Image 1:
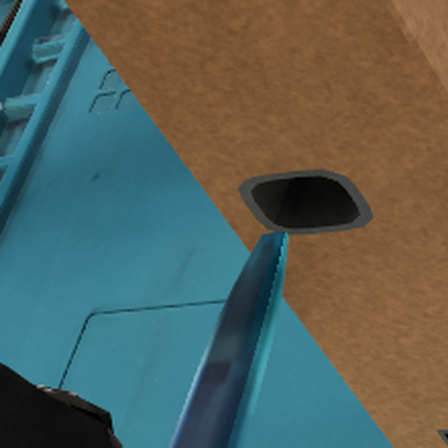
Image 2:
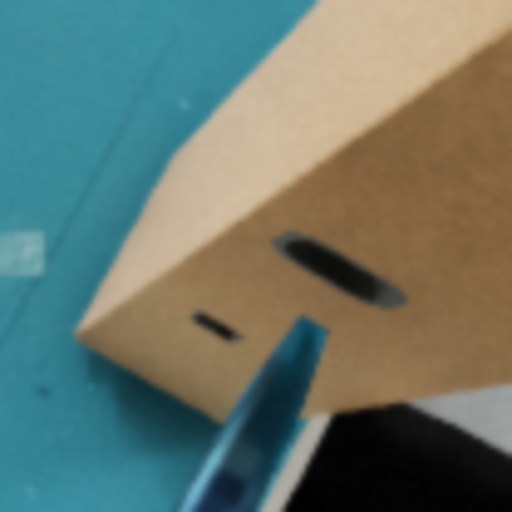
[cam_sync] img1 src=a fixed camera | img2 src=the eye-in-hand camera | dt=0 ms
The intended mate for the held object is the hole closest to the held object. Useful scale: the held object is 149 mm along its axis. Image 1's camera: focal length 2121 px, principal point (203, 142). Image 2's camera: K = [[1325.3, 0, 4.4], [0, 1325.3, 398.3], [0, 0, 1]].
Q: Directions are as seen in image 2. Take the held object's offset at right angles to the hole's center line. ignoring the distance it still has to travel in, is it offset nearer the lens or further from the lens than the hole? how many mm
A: nearer the lens, 2.8 mm

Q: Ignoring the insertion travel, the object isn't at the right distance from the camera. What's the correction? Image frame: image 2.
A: Move it farther from the camera.
